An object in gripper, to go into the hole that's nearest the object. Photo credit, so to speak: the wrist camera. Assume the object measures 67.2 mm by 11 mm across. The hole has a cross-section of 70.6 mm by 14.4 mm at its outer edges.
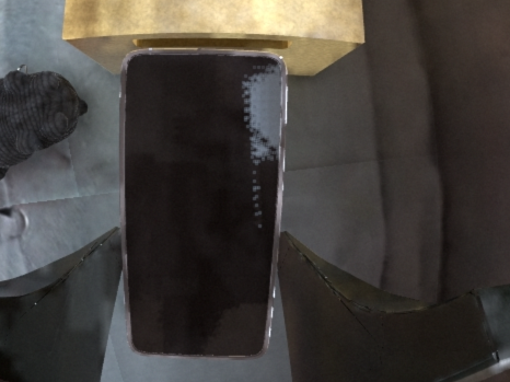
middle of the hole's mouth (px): [212, 42]
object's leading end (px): [204, 50]
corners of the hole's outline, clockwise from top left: [131, 39], [293, 41], [286, 49], [137, 47]
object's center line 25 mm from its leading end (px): [202, 110]
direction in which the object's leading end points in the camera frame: [0.03, -0.99, -0.17]
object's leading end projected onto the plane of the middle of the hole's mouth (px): [204, 33]
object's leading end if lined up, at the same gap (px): [212, 58]
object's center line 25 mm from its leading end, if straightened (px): [203, 110]
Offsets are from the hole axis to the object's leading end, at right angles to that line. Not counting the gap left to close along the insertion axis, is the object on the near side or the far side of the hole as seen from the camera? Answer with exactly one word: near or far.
near
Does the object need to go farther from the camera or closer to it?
Farther from the camera, by 14 mm.
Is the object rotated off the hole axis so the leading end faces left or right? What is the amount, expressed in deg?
0.9° right
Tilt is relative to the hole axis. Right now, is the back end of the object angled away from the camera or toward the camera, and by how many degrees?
Away from the camera, 2.5 degrees
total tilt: 2.7°
